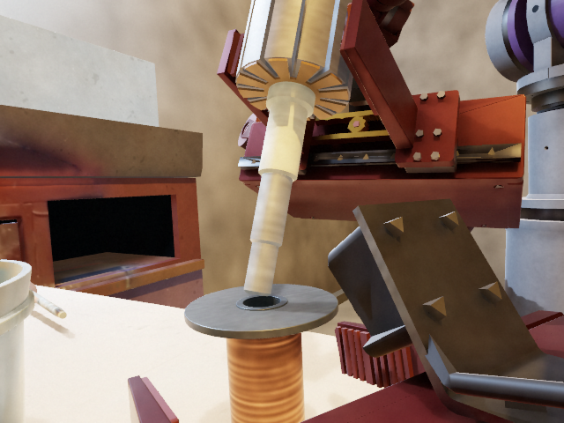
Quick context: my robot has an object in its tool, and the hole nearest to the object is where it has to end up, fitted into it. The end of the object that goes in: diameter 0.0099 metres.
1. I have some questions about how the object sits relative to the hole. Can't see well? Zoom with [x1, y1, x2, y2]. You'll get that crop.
[180, 210, 290, 320]
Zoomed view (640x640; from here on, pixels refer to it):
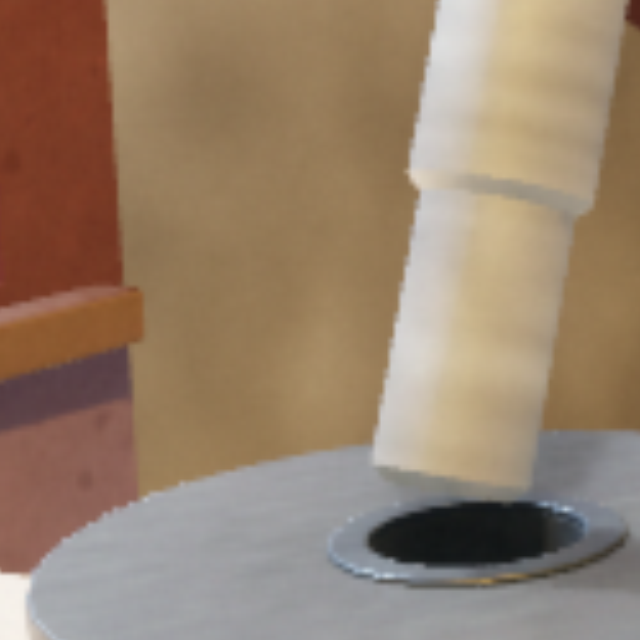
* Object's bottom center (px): (447, 492)
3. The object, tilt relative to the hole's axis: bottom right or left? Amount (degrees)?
13 degrees left
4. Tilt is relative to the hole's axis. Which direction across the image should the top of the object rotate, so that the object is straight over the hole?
Left
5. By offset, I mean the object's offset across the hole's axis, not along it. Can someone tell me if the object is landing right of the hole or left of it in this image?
It's landing left of it.
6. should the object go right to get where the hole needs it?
yes
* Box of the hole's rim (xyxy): [369, 501, 586, 566]
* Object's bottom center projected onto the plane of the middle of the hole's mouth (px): (450, 546)
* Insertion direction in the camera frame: [0.05, 1.00, 0.06]
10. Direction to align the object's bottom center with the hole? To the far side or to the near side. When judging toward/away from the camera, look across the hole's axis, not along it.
Far side
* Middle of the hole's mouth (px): (477, 532)
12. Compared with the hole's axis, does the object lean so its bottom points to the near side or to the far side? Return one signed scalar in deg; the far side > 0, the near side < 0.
-14
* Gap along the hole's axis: 3.4 mm
